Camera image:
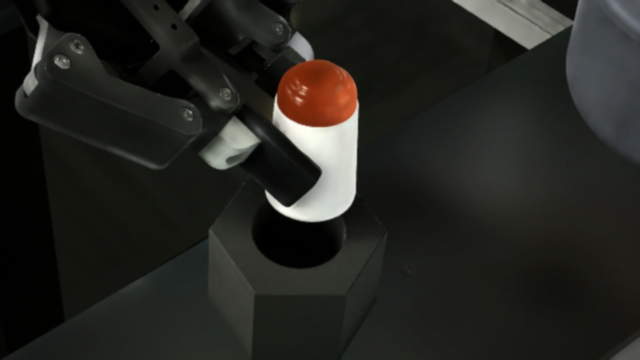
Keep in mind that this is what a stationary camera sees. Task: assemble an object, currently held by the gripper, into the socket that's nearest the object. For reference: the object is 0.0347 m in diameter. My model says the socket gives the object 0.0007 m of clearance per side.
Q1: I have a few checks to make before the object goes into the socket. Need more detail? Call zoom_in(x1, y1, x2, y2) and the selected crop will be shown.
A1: zoom_in(150, 0, 510, 360)
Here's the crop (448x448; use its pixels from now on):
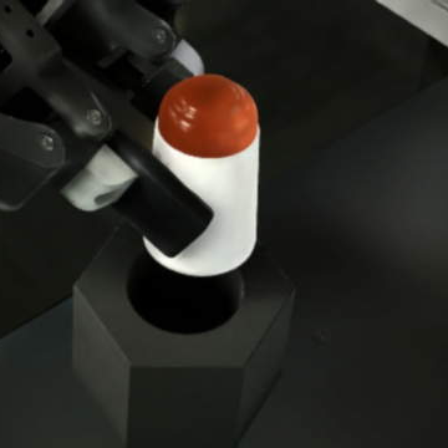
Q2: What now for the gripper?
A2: Swing the object's tail end 8.4° closer to the camera, pivoting on its leading end. Move the object 3 mm left and 9 mm closer to the camera. Then guide it straight in.
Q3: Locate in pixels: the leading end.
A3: [198, 241]
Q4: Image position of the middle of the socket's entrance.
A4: [185, 286]
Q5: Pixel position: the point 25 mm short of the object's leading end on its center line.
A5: [203, 180]
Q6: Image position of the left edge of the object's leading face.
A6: [145, 237]
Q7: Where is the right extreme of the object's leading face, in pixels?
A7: [252, 246]
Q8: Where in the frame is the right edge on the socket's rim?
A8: [243, 291]
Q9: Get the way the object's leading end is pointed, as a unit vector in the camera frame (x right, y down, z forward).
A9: [-0.06, 0.73, 0.68]
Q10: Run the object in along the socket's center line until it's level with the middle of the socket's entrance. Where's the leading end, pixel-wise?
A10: [196, 263]
